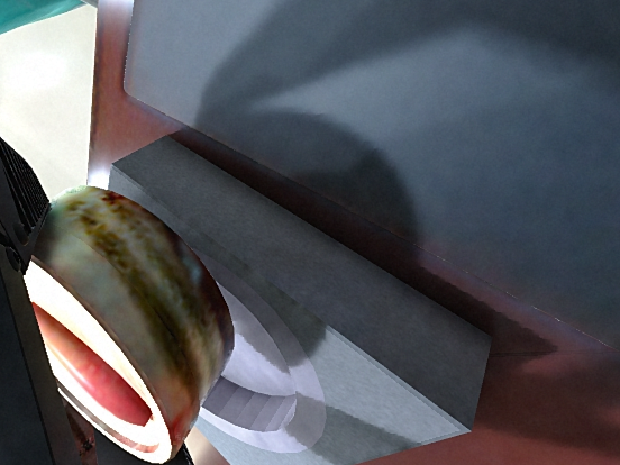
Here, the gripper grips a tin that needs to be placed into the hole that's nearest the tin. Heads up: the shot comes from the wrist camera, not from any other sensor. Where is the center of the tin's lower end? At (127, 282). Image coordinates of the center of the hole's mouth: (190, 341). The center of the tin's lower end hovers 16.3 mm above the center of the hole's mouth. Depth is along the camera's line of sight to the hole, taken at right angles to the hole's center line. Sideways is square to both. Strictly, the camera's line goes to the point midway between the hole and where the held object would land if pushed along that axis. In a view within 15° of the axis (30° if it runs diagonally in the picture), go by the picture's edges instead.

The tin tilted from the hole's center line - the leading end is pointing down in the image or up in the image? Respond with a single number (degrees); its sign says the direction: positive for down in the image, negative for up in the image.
-6

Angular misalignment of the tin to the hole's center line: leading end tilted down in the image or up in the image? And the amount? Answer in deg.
up, 6 degrees
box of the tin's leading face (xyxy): [51, 183, 236, 371]
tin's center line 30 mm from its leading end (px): (65, 344)
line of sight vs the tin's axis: 61 degrees
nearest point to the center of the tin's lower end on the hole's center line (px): (163, 369)
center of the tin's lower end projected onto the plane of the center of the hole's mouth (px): (157, 258)
